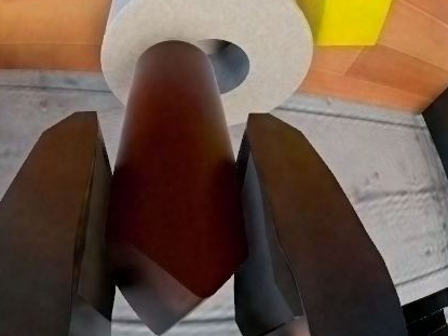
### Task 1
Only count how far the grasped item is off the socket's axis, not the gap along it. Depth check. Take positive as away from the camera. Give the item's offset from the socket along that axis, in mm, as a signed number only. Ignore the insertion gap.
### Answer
-5.1

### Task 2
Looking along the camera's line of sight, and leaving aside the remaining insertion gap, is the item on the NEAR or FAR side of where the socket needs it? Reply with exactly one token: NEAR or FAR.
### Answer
NEAR

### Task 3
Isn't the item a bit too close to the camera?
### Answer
Yes

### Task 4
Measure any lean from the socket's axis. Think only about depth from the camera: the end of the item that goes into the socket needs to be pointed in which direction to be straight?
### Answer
Toward the camera

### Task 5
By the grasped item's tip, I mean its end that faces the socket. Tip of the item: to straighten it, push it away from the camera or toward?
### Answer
Toward

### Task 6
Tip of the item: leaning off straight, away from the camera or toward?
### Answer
Away

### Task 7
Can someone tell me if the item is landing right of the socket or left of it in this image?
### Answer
It's landing left of it.
